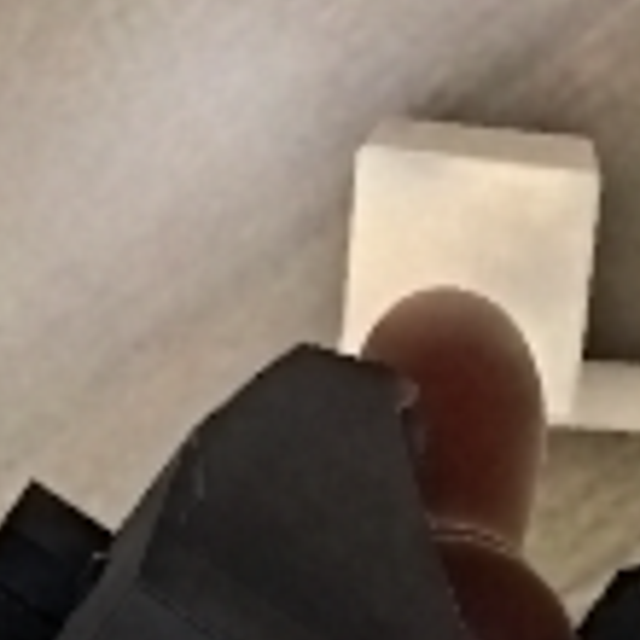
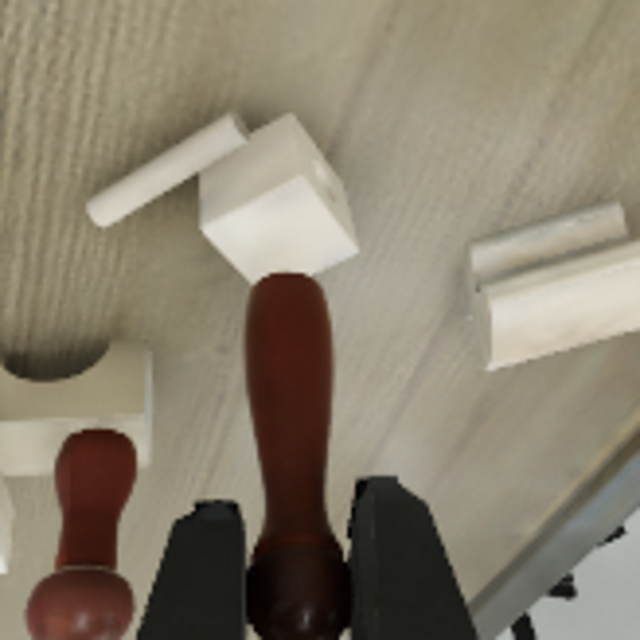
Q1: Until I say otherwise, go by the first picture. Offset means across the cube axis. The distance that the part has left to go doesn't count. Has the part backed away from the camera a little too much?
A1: Yes

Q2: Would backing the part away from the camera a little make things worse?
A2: Yes

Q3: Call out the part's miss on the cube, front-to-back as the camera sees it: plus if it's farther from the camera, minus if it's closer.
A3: +3.2 mm

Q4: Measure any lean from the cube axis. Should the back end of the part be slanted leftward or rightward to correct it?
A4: It should be slanted leftward.

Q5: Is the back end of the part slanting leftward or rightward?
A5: It slants rightward.
